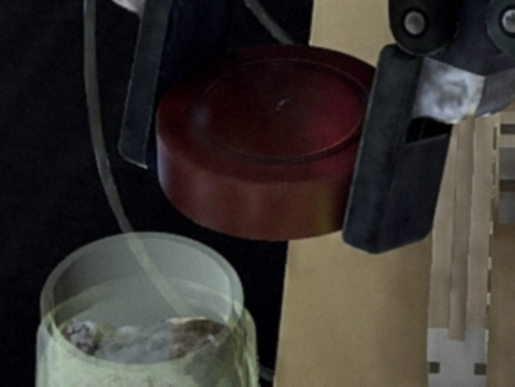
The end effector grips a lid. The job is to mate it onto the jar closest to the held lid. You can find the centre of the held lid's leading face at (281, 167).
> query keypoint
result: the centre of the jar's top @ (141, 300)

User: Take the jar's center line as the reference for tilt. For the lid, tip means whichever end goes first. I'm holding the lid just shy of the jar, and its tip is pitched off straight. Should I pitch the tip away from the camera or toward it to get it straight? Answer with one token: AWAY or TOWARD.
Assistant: AWAY
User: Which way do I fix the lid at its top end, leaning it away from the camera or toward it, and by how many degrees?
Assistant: Toward the camera, 6°
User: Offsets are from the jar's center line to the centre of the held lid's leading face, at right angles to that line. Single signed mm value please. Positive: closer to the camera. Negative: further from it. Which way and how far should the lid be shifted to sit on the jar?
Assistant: -2.6
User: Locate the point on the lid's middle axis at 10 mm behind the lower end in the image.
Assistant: (280, 122)
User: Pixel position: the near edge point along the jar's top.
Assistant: (143, 372)
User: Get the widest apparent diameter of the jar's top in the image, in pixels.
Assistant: 204 px
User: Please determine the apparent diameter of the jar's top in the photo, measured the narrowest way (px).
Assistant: 140 px
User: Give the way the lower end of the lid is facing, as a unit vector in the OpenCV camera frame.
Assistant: [0.05, 0.83, 0.55]
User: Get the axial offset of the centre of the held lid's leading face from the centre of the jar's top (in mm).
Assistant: 34.0 mm
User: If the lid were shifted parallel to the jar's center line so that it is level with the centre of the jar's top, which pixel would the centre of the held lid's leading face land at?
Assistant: (285, 303)
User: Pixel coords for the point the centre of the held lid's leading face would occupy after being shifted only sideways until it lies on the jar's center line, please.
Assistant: (132, 164)
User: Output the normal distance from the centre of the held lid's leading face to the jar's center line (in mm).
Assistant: 27.2 mm
